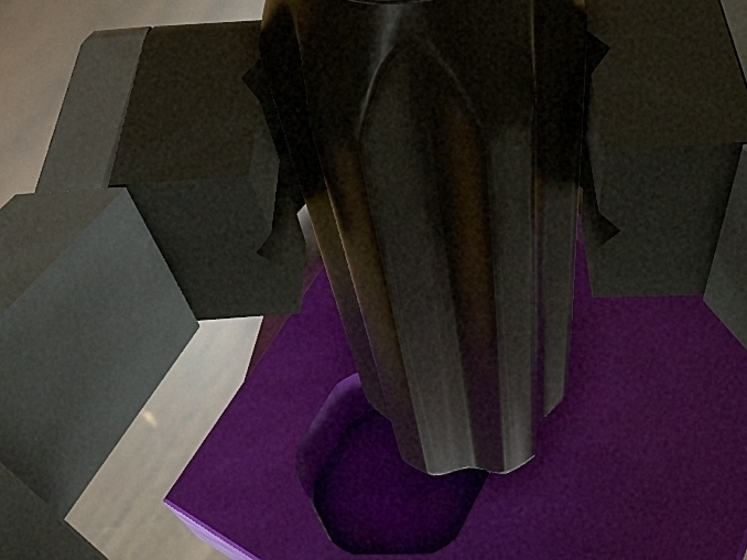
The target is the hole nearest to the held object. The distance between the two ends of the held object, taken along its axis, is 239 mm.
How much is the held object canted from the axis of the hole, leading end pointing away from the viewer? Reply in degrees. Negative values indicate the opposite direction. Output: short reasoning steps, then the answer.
If it were straight, the held object would be seen about 22° from end-on
It's seen about 25° from end-on
Its back end leans 25 - 22 = 3° away from the viewer, so its leading end points toward the viewer
Answer: -3
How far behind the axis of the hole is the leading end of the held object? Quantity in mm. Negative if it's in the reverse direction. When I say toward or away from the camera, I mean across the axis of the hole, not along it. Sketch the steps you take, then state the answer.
Leading end at (467, 396), hole at (392, 457)
Gap along the axis ≈ 6.6 mm
Pushed straight in, it lands at (469, 417)
Its miss has a component of 24.2 px away from the viewer
Scale that way ≈ 8.19 px/mm
Offset = 24.2 / 8.19 = 3.0 mm
Answer: 3.0
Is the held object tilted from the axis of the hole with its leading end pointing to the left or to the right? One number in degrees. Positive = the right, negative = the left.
0
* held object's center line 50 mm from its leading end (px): (431, 109)
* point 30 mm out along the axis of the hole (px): (360, 351)
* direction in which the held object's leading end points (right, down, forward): [0.13, 0.65, 0.75]
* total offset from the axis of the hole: 10.4 mm
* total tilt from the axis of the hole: 3 degrees
